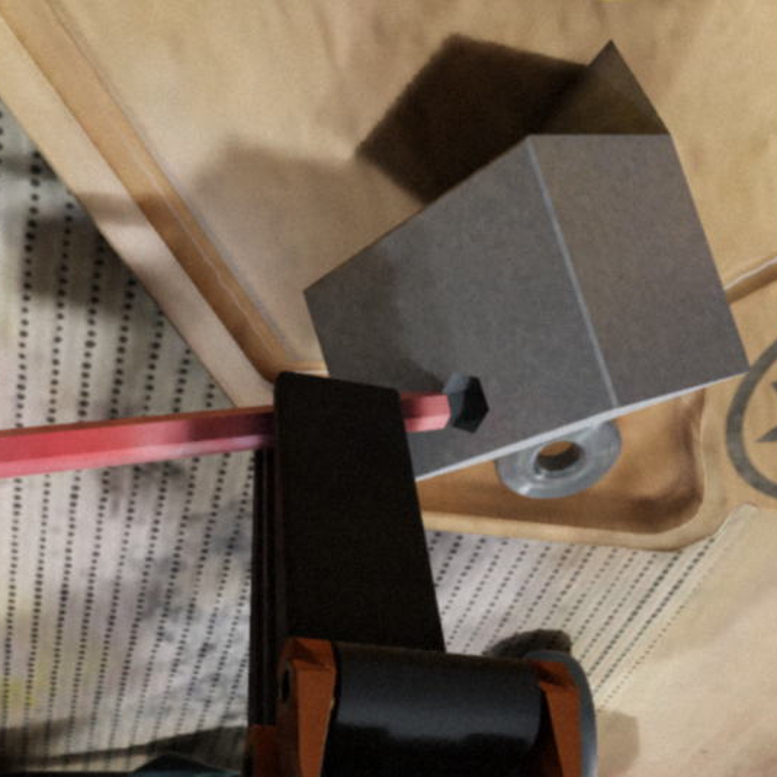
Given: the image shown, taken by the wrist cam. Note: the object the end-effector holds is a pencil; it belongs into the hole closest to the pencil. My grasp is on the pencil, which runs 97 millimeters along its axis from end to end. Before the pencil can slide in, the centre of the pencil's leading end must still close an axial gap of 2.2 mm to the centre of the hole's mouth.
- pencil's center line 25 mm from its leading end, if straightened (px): (336, 433)
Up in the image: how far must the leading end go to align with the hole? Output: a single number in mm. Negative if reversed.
0
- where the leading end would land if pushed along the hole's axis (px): (448, 406)
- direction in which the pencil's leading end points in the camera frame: [0.88, -0.10, 0.47]
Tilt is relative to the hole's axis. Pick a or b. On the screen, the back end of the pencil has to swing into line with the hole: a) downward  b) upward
a
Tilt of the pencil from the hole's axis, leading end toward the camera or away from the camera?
toward
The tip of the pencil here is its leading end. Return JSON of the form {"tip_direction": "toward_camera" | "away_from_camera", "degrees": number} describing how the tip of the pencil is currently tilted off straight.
{"tip_direction": "toward_camera", "degrees": 10}
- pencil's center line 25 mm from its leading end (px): (320, 421)
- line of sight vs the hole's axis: 46°
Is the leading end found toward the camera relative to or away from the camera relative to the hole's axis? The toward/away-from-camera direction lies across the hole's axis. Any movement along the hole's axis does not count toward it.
away
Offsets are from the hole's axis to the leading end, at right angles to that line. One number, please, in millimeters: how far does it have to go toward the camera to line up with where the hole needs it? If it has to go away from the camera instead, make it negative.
+5 mm
